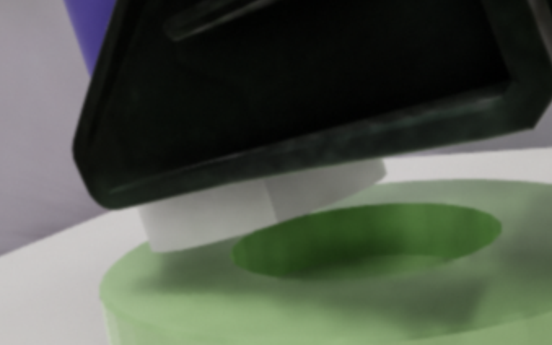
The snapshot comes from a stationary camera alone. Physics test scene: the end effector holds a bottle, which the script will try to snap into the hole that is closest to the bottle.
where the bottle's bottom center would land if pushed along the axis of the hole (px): [273, 248]
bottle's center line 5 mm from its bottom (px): [260, 186]
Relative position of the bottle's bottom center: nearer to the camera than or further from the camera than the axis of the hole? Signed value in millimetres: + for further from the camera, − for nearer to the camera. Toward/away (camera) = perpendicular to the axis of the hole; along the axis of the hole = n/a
-1.5
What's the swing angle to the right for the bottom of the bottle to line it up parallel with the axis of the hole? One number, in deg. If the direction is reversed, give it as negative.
-10
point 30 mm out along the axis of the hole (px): [343, 89]
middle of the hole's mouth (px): [361, 235]
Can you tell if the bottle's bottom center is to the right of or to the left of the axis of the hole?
left
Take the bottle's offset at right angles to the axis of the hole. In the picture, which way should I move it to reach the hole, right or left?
right
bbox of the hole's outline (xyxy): [229, 202, 501, 280]
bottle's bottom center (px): [267, 209]
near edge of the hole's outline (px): [376, 276]
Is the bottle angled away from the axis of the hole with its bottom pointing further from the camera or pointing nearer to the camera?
nearer
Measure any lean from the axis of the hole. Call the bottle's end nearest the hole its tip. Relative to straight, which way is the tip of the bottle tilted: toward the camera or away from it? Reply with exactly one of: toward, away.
toward
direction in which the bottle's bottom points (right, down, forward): [0.31, 0.95, 0.08]
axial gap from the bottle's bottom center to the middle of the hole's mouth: 8.2 mm
